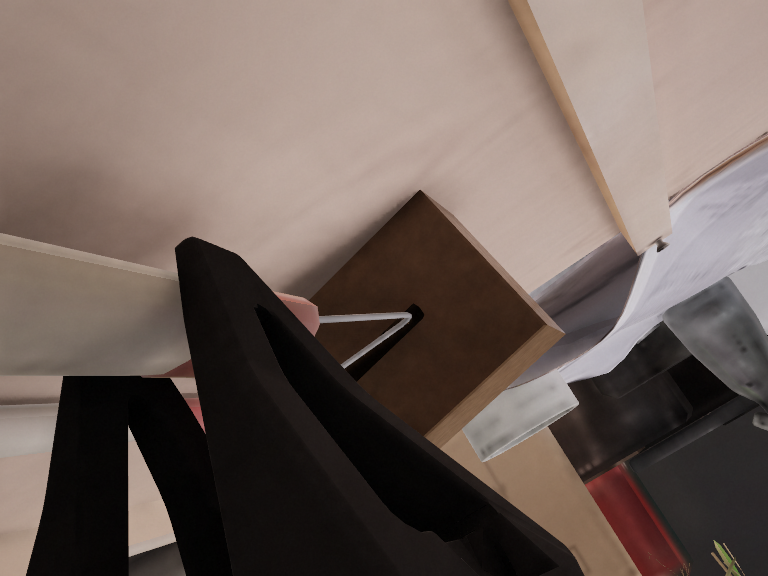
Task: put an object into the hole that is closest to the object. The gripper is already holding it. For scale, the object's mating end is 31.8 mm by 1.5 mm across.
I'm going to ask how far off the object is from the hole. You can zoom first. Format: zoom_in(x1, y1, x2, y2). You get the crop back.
zoom_in(270, 240, 460, 430)
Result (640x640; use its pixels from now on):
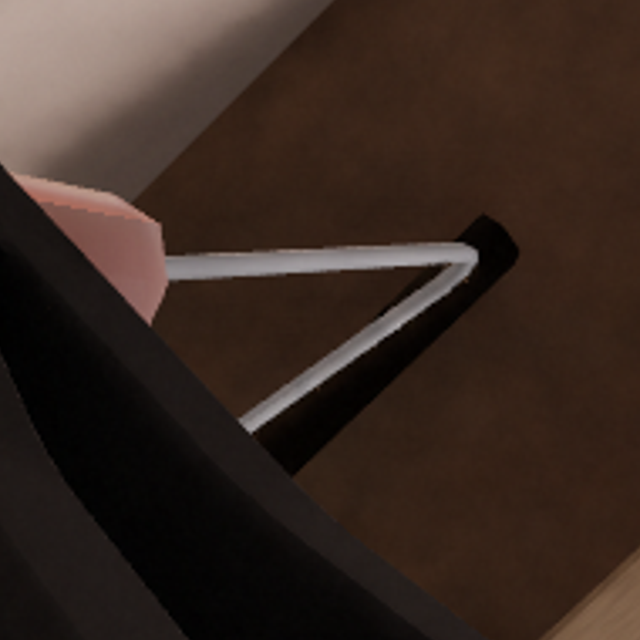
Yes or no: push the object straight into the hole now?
No. Twist the object 8.7° anticlockwise, as seen from its tail end. Then slide it straight in.
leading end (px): [335, 364]
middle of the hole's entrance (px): [352, 379]
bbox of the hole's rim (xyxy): [183, 208, 526, 546]
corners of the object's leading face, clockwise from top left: [198, 451], [466, 259], [476, 274], [207, 467]
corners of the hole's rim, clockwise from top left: [183, 501], [487, 208], [526, 253], [219, 546]
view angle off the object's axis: 22.2°
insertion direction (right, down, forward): [0.34, 0.12, 0.93]
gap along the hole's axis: 2.5 mm
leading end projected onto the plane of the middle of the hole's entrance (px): [346, 366]
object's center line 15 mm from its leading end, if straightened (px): [263, 354]
